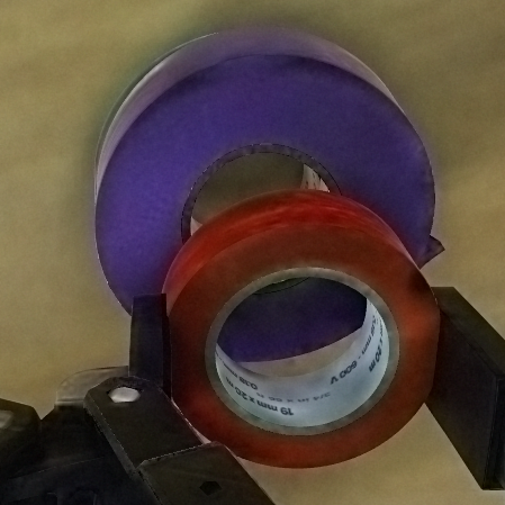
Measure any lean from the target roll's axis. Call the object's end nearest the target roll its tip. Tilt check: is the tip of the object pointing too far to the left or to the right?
left
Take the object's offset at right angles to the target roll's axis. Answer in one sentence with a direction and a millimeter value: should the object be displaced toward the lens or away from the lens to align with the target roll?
It should be displaced 15.9 mm toward the lens.
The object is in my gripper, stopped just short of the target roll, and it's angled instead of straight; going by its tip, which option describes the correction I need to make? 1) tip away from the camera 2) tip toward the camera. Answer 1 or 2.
2
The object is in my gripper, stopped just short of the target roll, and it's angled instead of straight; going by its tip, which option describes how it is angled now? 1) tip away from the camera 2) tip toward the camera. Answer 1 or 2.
1
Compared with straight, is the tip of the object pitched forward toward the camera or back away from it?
The tip is pitched back away from the camera.
